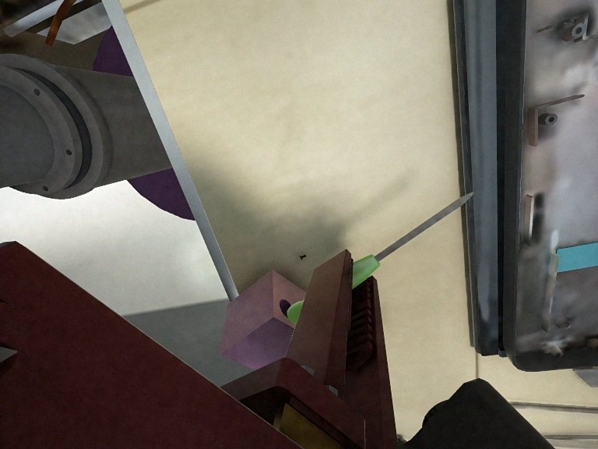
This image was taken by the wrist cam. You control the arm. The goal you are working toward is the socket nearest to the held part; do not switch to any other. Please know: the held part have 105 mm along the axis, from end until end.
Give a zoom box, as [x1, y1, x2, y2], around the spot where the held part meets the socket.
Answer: [230, 290, 330, 390]
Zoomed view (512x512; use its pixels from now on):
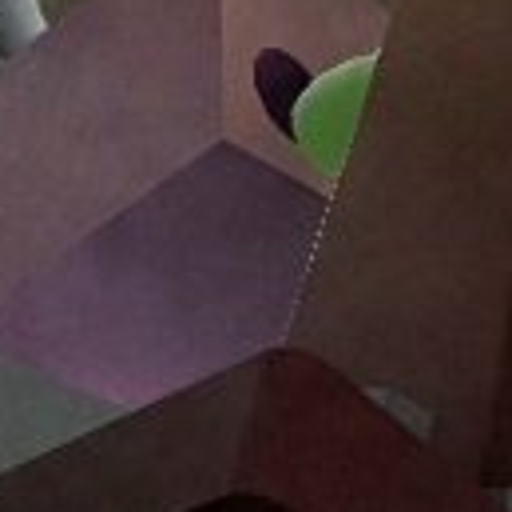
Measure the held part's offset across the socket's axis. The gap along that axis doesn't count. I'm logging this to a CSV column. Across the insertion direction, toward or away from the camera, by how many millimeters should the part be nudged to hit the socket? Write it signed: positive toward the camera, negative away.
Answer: -10
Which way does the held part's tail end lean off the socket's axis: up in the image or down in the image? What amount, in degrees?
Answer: 0°
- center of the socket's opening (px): (292, 96)
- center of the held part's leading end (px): (317, 138)
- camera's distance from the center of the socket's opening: 16.3 cm
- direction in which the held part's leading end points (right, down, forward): [-0.73, 0.61, 0.33]
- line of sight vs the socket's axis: 59°
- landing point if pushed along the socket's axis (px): (278, 165)
